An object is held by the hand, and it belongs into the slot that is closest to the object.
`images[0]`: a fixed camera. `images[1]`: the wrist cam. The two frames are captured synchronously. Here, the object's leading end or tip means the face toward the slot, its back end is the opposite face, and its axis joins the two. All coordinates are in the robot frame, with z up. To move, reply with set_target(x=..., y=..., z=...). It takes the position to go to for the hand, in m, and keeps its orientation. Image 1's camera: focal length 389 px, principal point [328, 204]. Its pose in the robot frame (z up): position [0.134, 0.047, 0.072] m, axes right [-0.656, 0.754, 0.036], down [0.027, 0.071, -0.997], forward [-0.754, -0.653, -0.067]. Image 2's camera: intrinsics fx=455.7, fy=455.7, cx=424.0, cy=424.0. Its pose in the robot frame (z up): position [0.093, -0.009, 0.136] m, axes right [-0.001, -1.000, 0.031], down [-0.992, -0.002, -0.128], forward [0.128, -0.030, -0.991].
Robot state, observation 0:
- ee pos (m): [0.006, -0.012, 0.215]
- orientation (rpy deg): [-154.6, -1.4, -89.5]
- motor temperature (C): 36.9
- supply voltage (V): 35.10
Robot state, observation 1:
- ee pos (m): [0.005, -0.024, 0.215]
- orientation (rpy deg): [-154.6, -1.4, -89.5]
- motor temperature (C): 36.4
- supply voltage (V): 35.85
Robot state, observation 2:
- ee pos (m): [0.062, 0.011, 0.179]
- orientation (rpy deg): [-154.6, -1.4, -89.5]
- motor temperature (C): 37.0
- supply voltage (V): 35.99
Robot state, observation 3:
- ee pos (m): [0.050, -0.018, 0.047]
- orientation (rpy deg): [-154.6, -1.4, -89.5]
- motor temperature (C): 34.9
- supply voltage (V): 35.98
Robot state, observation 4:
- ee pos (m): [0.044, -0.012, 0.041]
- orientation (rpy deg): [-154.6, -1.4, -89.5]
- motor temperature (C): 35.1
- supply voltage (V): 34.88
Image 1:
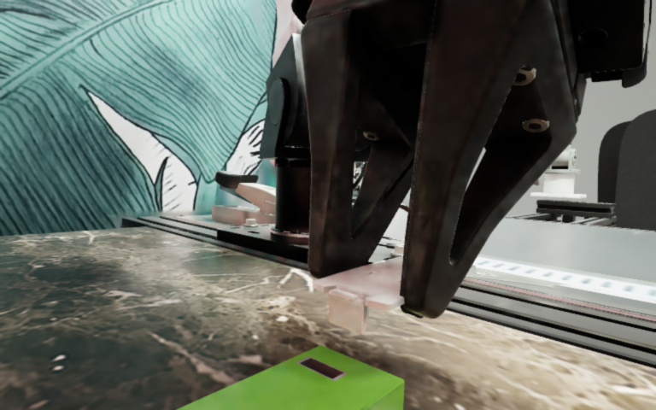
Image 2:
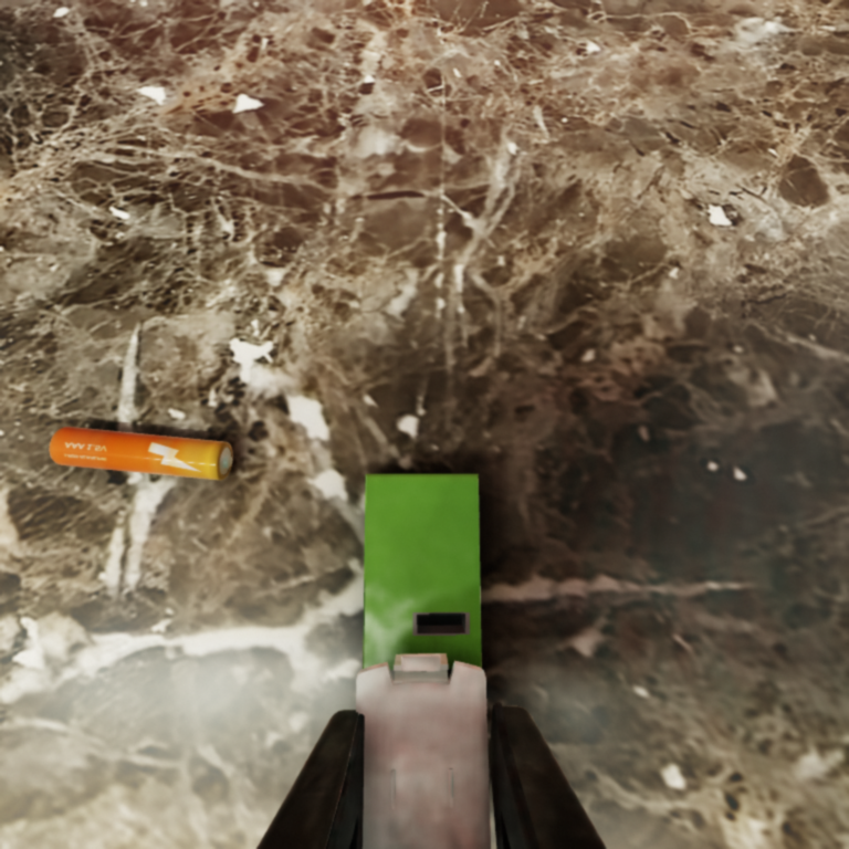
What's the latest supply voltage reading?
34.88 V

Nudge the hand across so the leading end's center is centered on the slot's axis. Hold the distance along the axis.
set_target(x=0.047, y=-0.017, z=0.041)

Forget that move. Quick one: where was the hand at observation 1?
[0.005, -0.024, 0.215]

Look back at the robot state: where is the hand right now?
[0.044, -0.012, 0.041]
